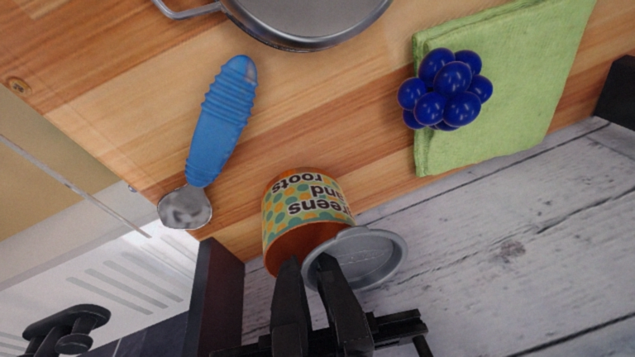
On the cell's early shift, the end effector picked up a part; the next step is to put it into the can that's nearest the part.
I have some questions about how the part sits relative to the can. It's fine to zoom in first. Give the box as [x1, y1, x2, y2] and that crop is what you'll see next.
[210, 87, 480, 357]
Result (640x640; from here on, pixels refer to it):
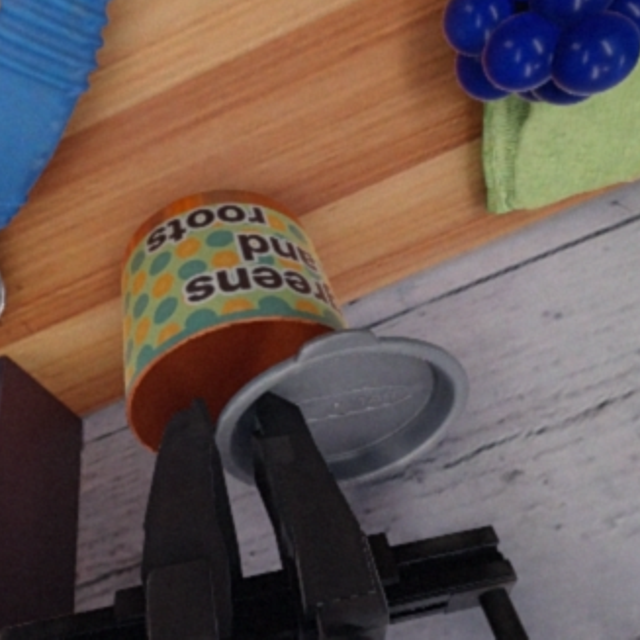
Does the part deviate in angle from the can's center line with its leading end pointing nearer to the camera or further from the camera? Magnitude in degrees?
Nearer, 1 degree
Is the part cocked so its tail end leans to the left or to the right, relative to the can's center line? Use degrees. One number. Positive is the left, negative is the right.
1
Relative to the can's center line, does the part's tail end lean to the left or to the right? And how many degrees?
Left, 1 degree
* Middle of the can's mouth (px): [249, 401]
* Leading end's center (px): [336, 404]
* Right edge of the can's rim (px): [361, 368]
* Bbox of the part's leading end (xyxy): [233, 335, 436, 459]
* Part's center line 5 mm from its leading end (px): [342, 421]
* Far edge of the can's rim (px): [270, 458]
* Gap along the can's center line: 6 mm
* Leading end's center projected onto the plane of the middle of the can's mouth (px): [330, 386]
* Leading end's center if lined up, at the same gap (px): [253, 419]
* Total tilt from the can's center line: 2 degrees
